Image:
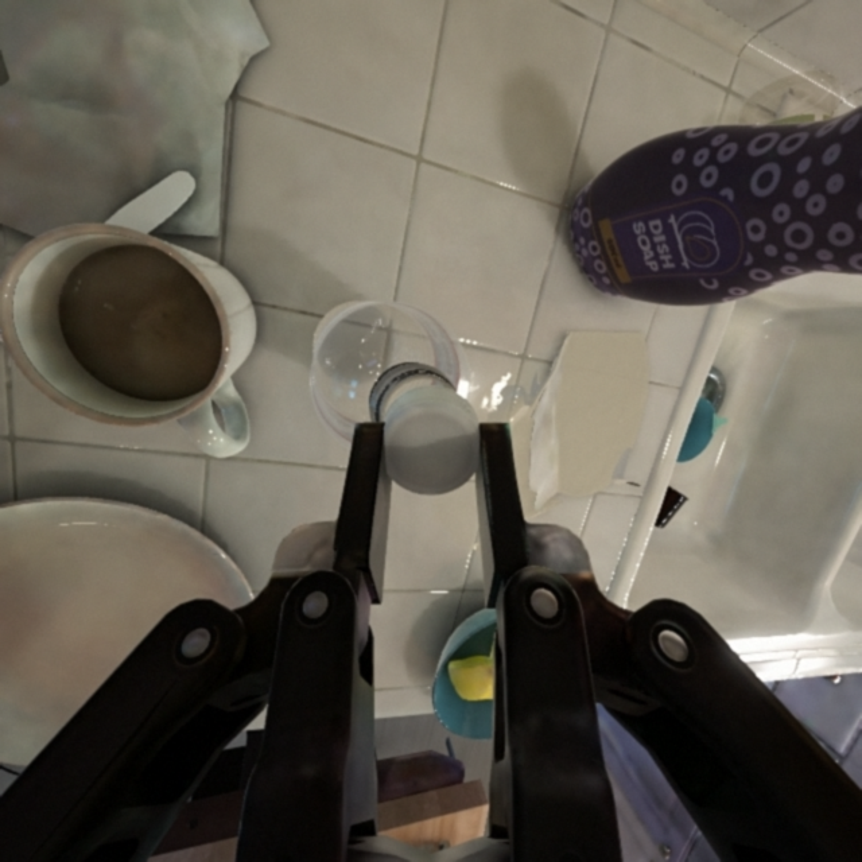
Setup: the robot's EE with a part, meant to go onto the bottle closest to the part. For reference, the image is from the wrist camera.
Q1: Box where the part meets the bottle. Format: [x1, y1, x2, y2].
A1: [310, 340, 480, 510]
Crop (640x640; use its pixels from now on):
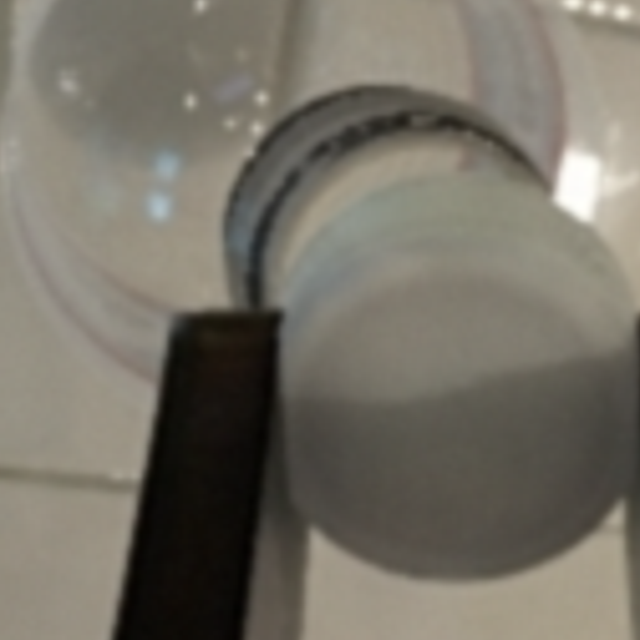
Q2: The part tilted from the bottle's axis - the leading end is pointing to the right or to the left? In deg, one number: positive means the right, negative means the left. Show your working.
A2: Leading end at (456, 344)
10 mm back along its center line: (456, 403)
If it were straight, that would be at (495, 389)
The difference has a component of 37.8 px to the left
At about 14.85 px/mm, that's 37.8 / 14.85 = 2.5 mm
Its back end leans asin(2.5 / 10) = 14° that way, so its leading end points to the right
Answer: 14
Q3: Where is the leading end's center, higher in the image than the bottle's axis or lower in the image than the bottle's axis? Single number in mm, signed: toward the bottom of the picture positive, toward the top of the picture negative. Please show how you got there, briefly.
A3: Leading end at (456, 344), bottle at (426, 292)
Gap along the axis ≈ 7.6 mm
Pushed straight on, it lands at (430, 314)
Its miss has a component of 22.4 px toward the bottom of the picture
Scale that way ≈ 12.63 px/mm
Offset = 22.4 / 12.63 = 1.8 mm
Answer: 1.8
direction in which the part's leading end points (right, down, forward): [0.00, -0.39, 0.92]
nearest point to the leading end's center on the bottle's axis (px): (452, 320)
